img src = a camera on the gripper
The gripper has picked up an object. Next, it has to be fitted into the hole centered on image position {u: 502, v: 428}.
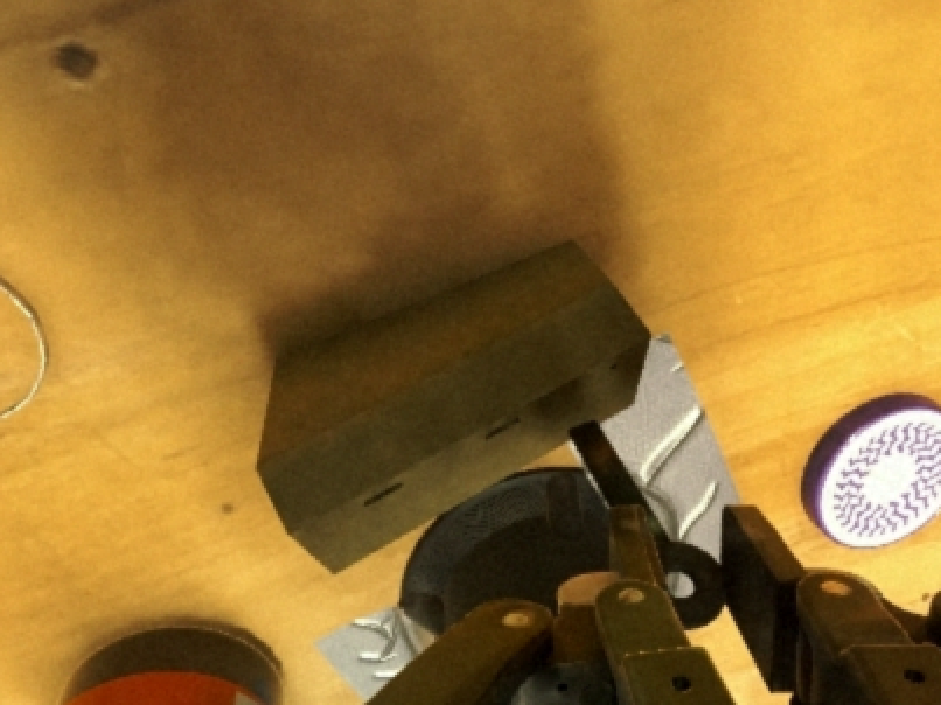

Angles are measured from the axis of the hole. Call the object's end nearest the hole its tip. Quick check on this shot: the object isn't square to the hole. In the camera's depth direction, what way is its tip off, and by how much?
Away from the camera, 12°
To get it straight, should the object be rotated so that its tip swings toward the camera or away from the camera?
Toward the camera
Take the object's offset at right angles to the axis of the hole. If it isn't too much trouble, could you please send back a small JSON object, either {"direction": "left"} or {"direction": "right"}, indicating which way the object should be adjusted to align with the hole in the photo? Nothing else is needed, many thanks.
{"direction": "left"}
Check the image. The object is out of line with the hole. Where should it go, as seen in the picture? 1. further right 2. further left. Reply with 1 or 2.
2
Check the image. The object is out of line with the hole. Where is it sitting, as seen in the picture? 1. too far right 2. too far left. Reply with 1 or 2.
1
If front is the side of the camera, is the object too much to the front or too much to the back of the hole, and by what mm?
Too much to the back, 7.9 mm.
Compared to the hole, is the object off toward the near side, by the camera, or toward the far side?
Toward the far side, 7.9 mm.
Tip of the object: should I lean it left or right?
Left.
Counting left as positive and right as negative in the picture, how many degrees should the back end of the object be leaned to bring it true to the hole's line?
-3°
